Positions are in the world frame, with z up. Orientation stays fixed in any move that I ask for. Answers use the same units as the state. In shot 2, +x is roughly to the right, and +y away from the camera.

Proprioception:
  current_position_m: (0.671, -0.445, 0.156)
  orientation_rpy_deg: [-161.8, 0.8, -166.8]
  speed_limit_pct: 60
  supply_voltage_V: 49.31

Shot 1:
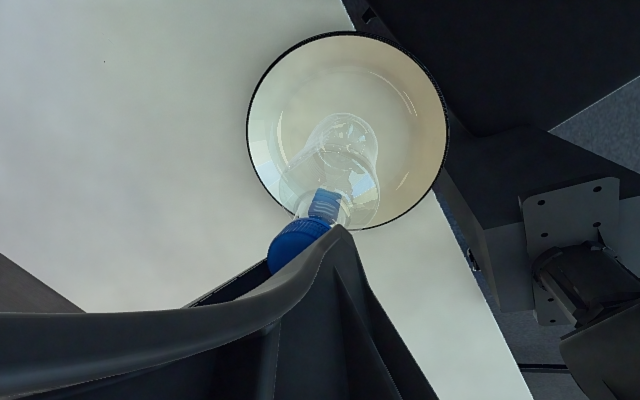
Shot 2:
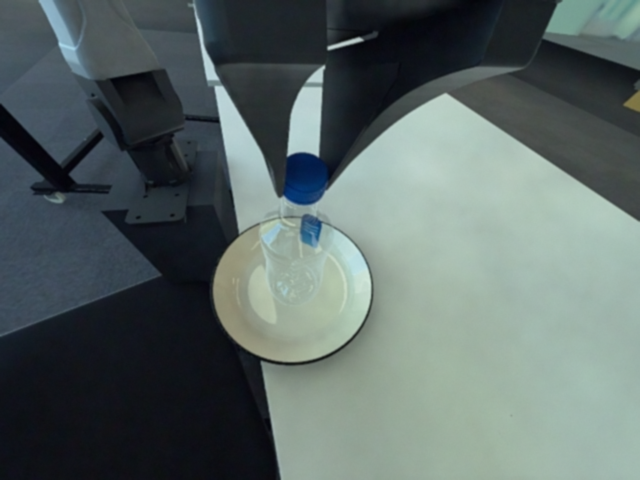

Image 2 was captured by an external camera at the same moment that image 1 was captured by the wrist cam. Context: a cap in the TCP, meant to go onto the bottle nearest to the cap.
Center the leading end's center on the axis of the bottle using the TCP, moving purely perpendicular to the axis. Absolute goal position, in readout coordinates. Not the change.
(0.669, -0.447, 0.156)
